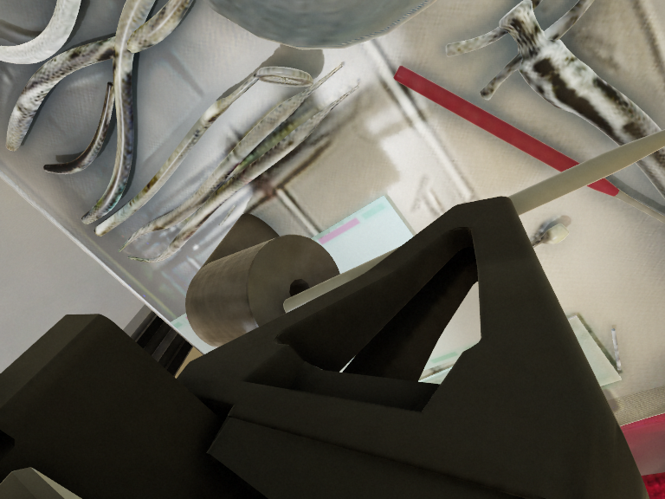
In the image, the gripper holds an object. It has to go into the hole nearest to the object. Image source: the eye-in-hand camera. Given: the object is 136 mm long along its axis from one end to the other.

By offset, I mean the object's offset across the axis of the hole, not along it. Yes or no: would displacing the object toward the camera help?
No

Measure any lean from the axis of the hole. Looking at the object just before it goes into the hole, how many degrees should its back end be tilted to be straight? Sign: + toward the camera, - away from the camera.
+31°

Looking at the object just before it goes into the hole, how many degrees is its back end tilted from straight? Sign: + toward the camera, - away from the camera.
-31°

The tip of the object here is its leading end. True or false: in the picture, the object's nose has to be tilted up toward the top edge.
True

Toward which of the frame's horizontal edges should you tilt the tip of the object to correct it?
Toward the top edge

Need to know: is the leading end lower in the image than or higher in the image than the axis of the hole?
lower

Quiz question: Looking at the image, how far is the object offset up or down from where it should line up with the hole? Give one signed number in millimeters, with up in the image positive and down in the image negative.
-4.6 mm

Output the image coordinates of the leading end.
(287,308)

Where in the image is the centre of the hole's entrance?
(300,291)

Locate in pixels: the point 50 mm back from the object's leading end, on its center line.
(447,236)

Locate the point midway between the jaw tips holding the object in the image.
(487,215)

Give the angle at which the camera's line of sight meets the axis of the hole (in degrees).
35°

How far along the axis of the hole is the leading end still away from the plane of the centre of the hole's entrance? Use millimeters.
2.1 mm

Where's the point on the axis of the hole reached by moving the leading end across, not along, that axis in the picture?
(303,290)

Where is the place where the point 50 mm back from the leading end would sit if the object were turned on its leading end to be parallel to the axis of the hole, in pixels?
(420,292)

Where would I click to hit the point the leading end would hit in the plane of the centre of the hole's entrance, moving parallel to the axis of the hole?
(283,309)
